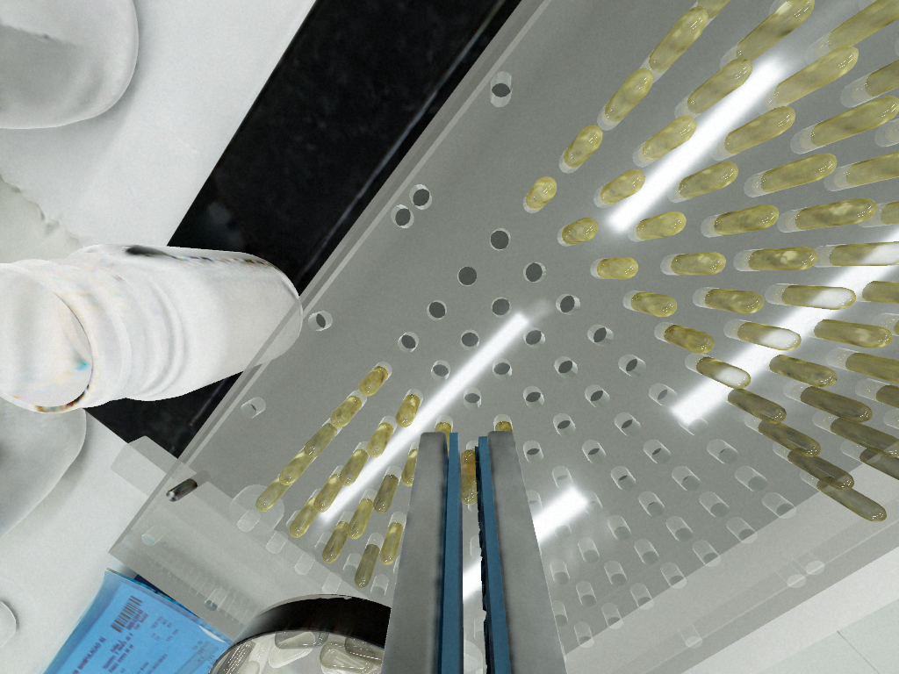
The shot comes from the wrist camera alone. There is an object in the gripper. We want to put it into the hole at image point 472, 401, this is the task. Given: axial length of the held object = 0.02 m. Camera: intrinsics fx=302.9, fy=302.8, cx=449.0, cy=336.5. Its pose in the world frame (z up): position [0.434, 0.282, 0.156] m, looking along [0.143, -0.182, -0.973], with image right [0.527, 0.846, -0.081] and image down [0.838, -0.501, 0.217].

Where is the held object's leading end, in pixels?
[469, 454]
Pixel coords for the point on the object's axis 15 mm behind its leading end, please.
[468, 486]
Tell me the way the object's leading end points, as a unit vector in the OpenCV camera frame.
[0.08, -0.16, 0.98]
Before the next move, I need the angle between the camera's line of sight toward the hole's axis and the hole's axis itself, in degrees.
25°
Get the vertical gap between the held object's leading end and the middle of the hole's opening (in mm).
19 mm
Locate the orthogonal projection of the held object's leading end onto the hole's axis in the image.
[471, 428]
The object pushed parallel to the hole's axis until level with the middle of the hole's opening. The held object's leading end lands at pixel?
[470, 423]
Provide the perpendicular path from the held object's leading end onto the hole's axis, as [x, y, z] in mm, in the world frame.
[-7.0, 4.9, 0.0]
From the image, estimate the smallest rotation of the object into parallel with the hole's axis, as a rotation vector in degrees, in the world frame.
[2, 3, 0]
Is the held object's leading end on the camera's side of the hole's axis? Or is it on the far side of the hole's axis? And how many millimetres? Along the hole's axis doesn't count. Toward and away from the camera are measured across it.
Far side, 9 mm
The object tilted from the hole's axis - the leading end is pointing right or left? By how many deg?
0°
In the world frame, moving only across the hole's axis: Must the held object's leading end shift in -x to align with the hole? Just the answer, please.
Yes
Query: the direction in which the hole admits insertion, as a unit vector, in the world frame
[0.00, 0.00, -1.00]
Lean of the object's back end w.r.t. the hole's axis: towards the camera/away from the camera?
Towards
